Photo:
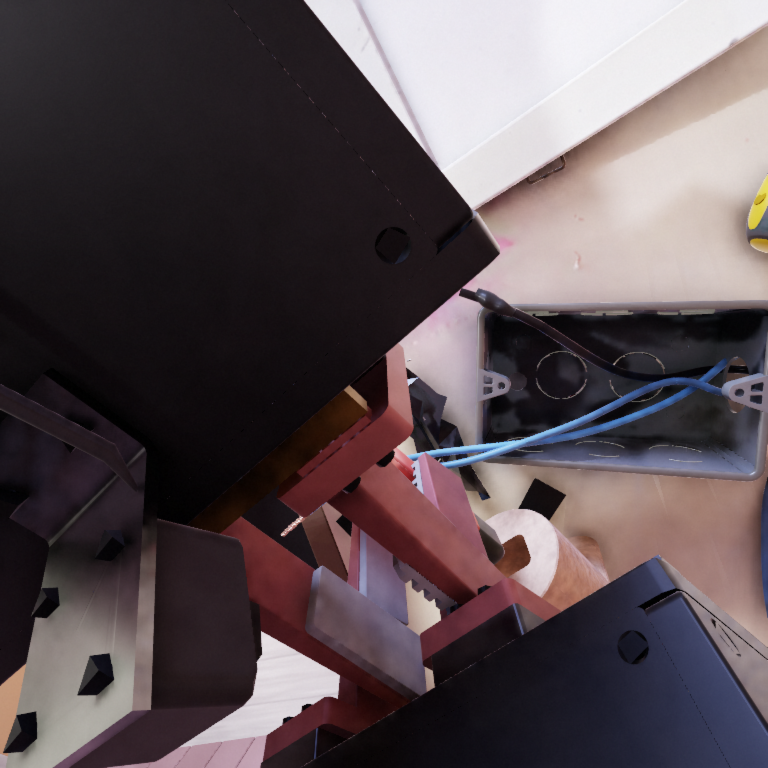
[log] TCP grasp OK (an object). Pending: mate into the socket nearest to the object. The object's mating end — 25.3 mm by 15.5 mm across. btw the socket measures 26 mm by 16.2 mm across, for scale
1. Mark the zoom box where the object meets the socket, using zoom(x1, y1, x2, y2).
zoom(390, 540, 560, 710)
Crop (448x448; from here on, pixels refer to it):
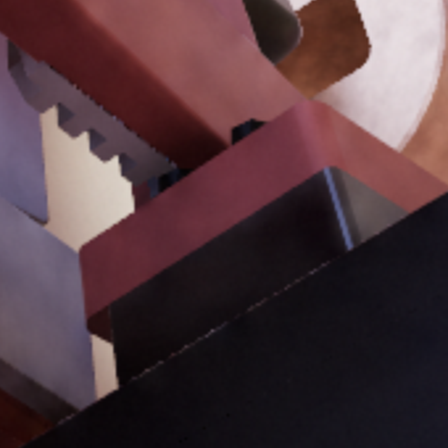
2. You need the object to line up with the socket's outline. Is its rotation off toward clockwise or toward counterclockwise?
It's off toward counterclockwise.
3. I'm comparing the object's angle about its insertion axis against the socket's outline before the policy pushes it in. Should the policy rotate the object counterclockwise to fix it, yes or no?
No.
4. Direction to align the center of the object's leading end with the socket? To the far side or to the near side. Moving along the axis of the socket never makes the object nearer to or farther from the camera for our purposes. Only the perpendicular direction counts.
Far side
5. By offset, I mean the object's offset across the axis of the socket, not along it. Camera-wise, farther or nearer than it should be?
Nearer
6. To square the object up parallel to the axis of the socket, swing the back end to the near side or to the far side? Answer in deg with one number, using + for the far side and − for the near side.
-6.1
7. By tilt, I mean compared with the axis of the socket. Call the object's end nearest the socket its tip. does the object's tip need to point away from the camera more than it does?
yes
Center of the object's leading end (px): (237, 63)
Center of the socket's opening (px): (292, 59)
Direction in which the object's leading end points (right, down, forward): [0.73, 0.64, 0.24]
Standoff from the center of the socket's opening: 14 mm
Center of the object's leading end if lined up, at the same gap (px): (235, 9)
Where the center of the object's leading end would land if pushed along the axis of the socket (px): (296, 114)
